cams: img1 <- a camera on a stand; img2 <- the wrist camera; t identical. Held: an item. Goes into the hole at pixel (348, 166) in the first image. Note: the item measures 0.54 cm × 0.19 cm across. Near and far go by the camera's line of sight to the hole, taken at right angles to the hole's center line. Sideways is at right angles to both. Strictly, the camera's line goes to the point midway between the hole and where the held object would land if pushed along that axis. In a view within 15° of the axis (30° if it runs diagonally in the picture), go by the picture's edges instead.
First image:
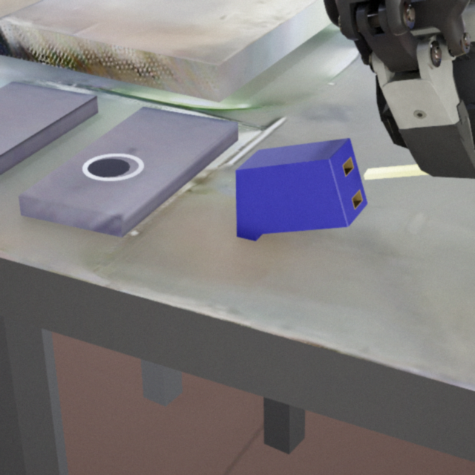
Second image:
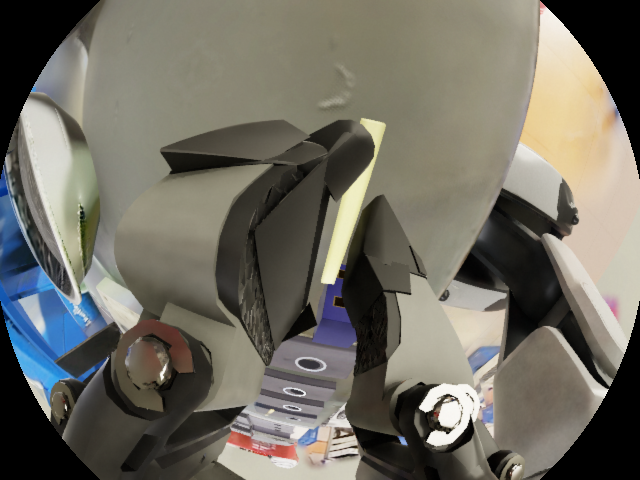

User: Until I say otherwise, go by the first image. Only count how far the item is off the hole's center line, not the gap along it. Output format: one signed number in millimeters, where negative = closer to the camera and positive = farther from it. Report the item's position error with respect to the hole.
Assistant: 10.3

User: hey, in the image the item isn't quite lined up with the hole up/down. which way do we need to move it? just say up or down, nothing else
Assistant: up
